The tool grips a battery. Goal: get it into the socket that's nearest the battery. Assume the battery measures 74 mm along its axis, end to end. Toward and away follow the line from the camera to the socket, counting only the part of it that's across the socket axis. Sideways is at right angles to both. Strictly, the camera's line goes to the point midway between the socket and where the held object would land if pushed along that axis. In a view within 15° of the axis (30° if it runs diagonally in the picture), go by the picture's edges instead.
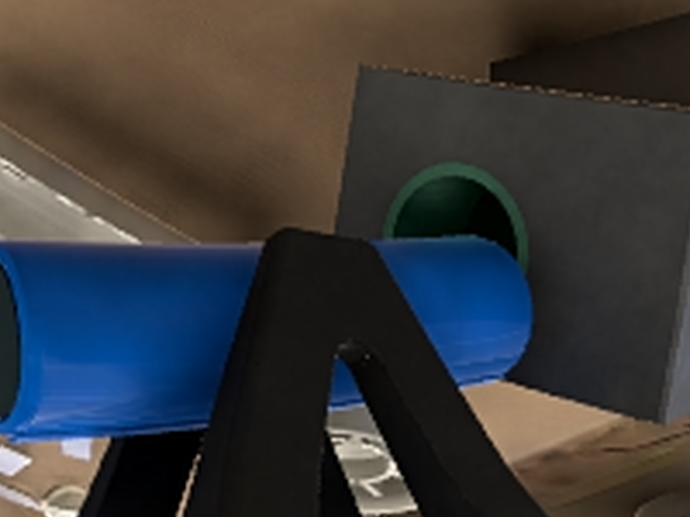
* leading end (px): (481, 309)
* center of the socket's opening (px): (452, 251)
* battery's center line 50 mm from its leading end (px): (183, 336)
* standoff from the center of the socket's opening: 1.8 mm
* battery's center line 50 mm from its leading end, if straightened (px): (234, 348)
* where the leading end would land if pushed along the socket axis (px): (488, 308)

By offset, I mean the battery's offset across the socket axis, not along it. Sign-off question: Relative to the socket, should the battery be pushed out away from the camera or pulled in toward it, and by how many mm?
Out away from the camera, 4.9 mm

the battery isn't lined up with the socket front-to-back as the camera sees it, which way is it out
forward, toward the camera

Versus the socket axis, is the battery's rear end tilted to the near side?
no

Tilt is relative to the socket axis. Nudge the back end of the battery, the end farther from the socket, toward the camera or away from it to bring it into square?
Toward the camera

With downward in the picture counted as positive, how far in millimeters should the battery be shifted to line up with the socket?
-9.5 mm

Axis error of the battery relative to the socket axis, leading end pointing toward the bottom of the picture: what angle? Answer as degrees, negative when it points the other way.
2

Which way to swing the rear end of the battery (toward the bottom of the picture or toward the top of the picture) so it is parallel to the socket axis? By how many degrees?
down, 2°
